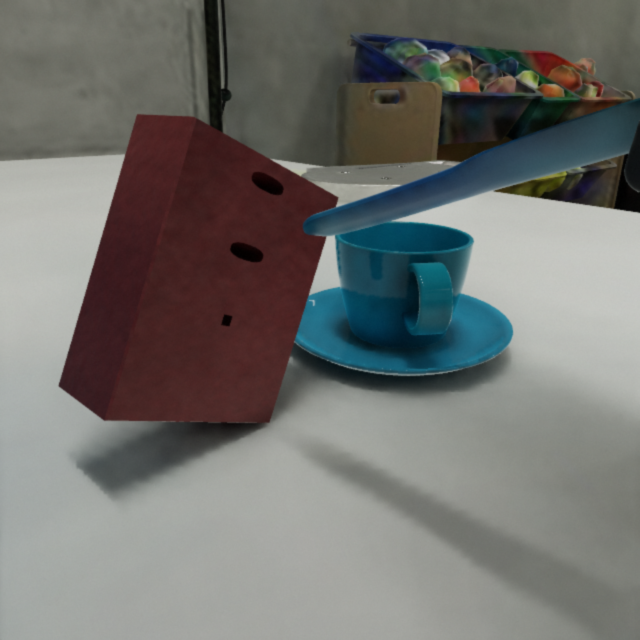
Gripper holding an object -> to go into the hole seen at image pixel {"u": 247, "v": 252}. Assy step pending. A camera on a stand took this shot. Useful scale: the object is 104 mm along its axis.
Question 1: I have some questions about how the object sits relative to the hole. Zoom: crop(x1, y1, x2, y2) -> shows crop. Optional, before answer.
crop(230, 100, 490, 360)
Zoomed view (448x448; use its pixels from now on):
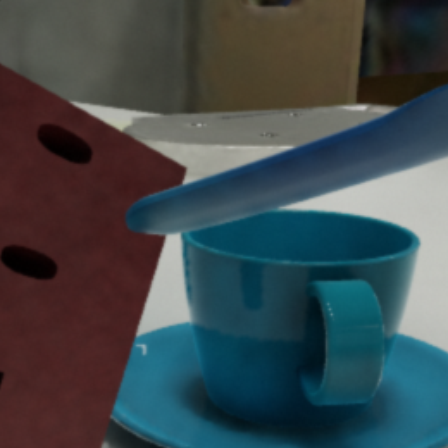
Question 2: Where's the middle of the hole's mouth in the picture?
(29, 262)
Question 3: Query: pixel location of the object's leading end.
(134, 225)
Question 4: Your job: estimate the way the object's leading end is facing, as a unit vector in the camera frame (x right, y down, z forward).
[-0.72, 0.11, 0.68]
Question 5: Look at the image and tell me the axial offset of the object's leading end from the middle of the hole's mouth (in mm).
21 mm
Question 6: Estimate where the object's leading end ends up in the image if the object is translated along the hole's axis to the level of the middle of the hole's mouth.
(41, 205)
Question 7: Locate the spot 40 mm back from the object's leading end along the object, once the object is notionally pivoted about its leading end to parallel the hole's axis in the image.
(367, 275)
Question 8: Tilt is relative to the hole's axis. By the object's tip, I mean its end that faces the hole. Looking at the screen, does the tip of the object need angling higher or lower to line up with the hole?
Higher
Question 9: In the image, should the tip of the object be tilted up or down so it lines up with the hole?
up
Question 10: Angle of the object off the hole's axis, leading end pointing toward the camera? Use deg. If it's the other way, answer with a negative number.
-4
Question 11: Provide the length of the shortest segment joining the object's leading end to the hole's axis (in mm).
10 mm
